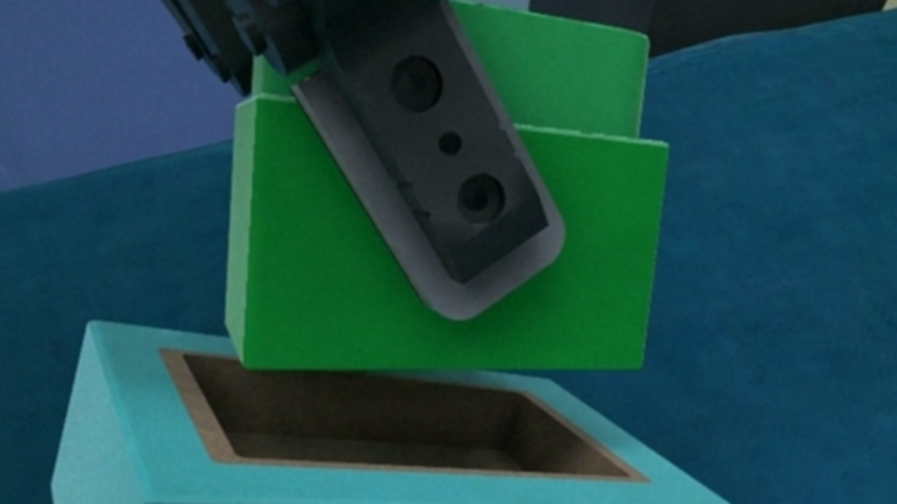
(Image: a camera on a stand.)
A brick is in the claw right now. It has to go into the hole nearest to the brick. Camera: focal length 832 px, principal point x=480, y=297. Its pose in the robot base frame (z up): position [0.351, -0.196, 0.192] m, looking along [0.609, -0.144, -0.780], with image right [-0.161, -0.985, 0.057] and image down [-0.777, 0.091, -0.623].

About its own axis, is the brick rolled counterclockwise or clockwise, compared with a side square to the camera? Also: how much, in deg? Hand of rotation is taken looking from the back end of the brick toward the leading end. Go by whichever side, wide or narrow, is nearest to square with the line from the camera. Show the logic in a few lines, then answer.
Across its leading end, its midline runs from x=232, y=344 to x=596, y=348
Square to the camera, that would run from x=237, y=330 to x=617, y=362
So it's rolled about 19° counterclockwise
Final answer: Counterclockwise, 19°

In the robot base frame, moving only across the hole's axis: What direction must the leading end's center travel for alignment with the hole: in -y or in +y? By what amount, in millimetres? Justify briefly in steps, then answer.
Move right ≈ 0.8 mm, along [-0.36, -0.92, -0.16]
Move away from the camera ≈ -5.3 mm, along [0.73, -0.17, -0.66]
y: 0.8 × -0.92 + -5.3 × -0.17 = 0.2 mm
Final answer: +y, 0.2 mm

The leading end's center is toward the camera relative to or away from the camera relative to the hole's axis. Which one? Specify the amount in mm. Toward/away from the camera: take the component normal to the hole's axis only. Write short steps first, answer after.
Leading end at x=430, y=346, hole at x=413, y=417
Gap along the axis ≈ 10.4 mm
Pushed straight in, it lands at x=412, y=405
Its miss has a component of 10.7 px away from the camera
Scale that way ≈ 2.02 px/mm
Offset = 10.7 / 2.02 = 5.3 mm
Final answer: Away, 5.3 mm

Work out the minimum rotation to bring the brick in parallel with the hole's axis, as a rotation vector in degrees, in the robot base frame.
[8, -4, -8]

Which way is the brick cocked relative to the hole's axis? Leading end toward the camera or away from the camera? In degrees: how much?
Toward, 2°

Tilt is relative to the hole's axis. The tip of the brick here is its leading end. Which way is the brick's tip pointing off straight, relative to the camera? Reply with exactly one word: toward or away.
toward

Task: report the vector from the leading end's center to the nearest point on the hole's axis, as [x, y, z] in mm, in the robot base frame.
[-4.2, 0.2, 3.4]

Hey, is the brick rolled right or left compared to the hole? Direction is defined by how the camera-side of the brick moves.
Left
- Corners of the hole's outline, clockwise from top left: x=180, y=353, x=520, y=392, x=632, y=477, x=237, y=457
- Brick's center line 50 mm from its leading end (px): x=457, y=28
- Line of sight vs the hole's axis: 71°
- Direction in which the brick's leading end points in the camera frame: [-0.09, 0.99, 0.14]
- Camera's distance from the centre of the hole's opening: 13.3 cm
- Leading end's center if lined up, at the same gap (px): x=432, y=356
